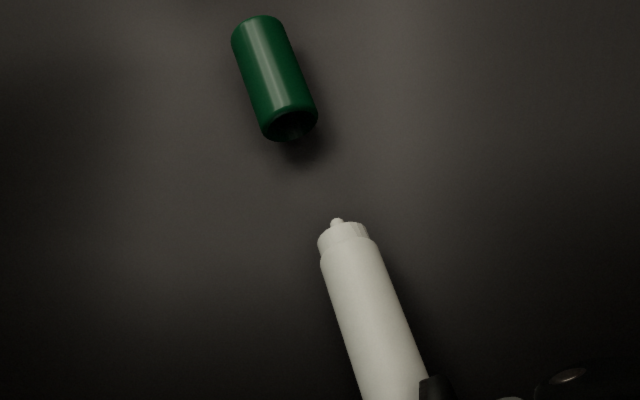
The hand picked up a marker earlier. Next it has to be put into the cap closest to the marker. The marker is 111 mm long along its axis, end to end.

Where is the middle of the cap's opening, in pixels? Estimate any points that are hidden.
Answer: (291, 126)

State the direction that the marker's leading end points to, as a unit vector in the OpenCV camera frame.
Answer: [-0.26, -0.76, 0.60]

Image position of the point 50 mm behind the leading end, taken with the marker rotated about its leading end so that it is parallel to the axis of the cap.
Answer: (399, 385)

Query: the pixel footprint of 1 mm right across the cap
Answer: 3.2

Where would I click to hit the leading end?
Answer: (335, 219)

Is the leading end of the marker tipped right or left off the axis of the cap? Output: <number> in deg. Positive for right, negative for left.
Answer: 1.2

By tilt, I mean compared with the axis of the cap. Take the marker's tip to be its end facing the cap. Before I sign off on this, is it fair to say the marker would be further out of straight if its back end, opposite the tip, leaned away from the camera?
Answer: No

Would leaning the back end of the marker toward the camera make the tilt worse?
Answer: Yes

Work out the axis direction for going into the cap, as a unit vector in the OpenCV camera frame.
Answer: [-0.32, -0.85, 0.42]

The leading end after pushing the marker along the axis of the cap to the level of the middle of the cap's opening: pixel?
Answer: (298, 123)

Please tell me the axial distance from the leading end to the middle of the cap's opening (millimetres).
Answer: 35.3 mm

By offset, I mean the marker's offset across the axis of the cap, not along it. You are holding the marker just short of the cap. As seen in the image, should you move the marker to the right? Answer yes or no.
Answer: No

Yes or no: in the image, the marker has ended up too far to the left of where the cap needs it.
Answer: No
